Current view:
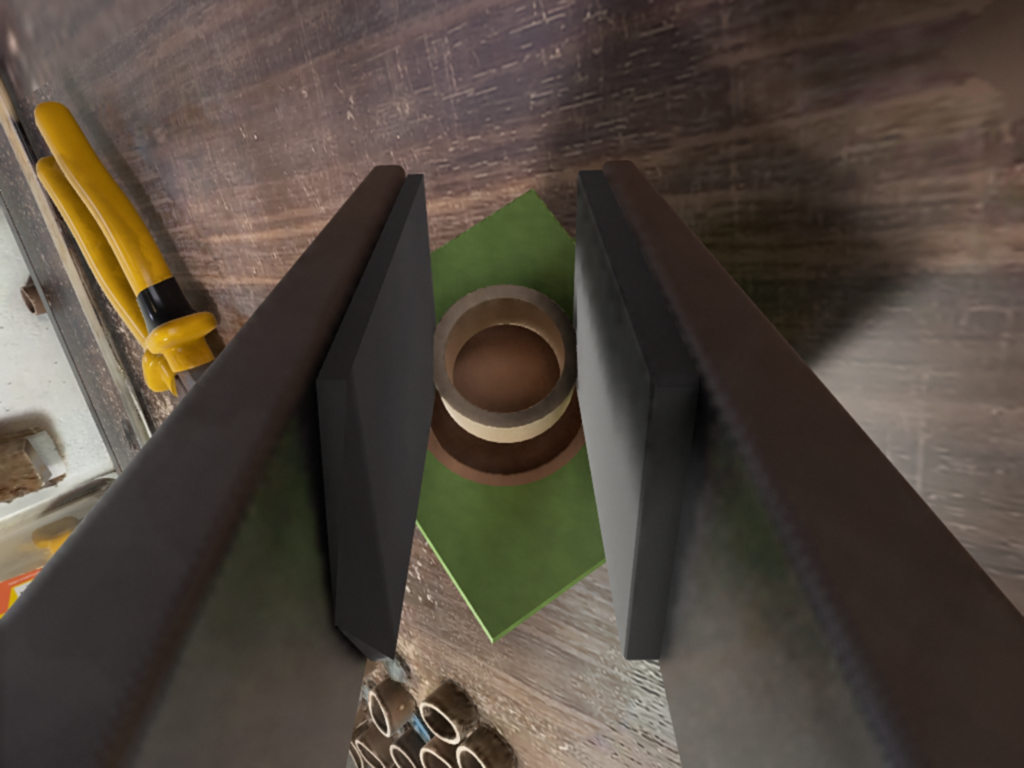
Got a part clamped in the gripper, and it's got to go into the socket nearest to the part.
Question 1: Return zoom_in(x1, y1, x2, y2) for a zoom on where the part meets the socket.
zoom_in(330, 190, 630, 490)
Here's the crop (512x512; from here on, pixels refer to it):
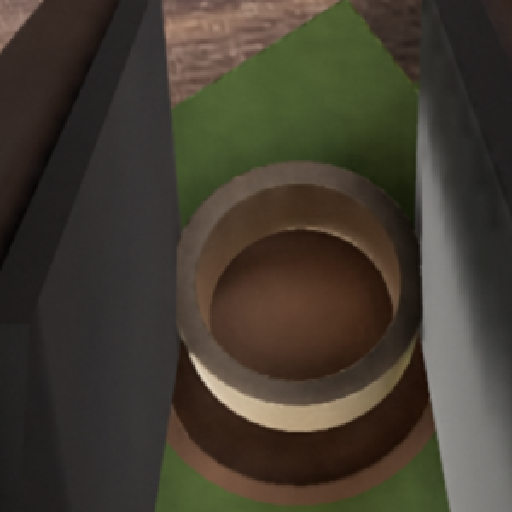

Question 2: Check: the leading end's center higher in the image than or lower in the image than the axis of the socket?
higher

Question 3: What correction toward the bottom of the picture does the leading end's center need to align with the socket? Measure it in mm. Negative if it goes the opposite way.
1.6

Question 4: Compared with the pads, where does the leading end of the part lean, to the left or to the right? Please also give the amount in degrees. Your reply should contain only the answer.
0°

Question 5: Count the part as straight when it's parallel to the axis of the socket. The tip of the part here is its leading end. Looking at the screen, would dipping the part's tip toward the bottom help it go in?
No
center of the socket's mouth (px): (297, 342)
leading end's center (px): (301, 317)
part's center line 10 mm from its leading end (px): (298, 283)
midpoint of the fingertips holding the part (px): (300, 144)
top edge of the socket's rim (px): (298, 206)
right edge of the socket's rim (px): (441, 341)
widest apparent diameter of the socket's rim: 286 px
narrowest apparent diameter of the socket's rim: 277 px

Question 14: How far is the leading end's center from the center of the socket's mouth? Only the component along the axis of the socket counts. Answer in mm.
Hard to tell from nearly end-on: about 0 to 11 mm. A side view would help.
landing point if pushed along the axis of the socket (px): (302, 324)
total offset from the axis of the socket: 1.7 mm
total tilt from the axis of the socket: 2°
